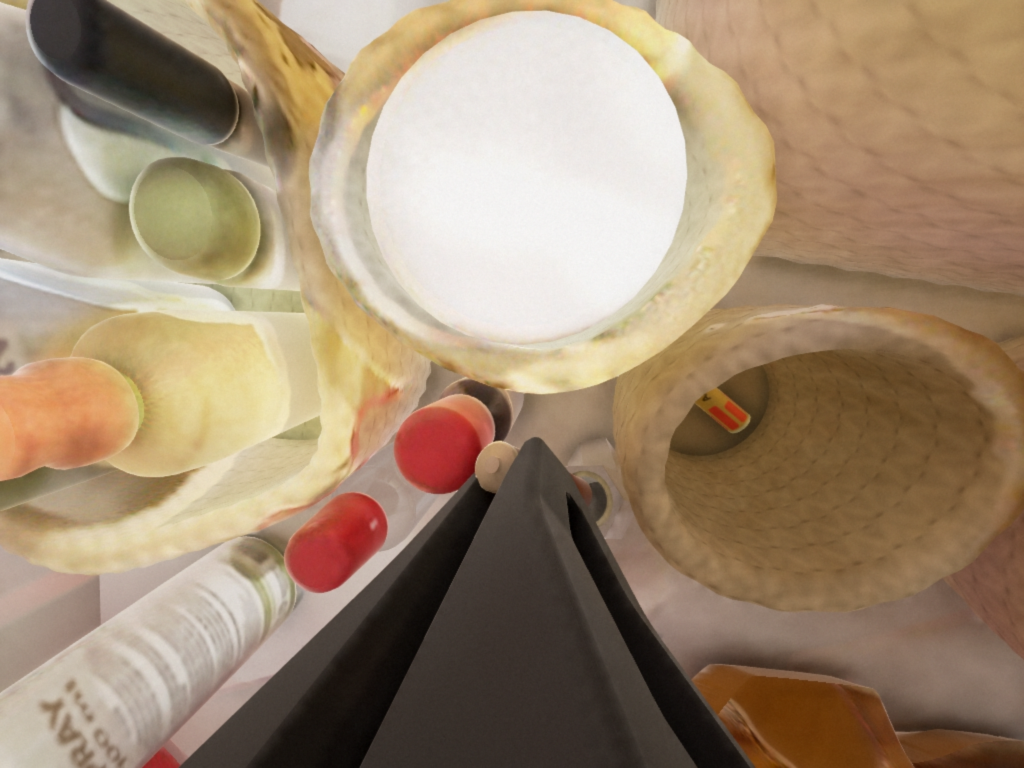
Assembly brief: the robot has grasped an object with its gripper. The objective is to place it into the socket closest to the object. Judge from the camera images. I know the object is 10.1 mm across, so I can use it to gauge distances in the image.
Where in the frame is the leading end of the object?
(575, 495)
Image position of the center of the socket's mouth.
(584, 500)
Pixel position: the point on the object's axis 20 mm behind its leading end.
(545, 484)
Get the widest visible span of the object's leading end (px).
37 px
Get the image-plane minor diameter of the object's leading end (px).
33 px
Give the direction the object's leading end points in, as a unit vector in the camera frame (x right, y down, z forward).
[0.50, 0.37, 0.78]
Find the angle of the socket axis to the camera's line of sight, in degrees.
21 degrees
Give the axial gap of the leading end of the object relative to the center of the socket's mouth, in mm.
12 mm
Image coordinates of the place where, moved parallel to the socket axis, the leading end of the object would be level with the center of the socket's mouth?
(589, 499)
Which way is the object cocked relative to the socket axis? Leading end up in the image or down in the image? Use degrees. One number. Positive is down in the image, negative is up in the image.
+2
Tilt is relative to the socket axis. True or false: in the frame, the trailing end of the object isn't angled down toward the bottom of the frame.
True
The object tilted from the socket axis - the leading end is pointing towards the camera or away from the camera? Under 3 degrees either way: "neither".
neither
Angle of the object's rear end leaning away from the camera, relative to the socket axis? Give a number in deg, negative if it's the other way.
+1
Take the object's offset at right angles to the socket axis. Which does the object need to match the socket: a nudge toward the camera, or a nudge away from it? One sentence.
It needs a nudge away from the camera.
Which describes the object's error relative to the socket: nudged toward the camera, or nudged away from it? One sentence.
It's nudged toward the camera.
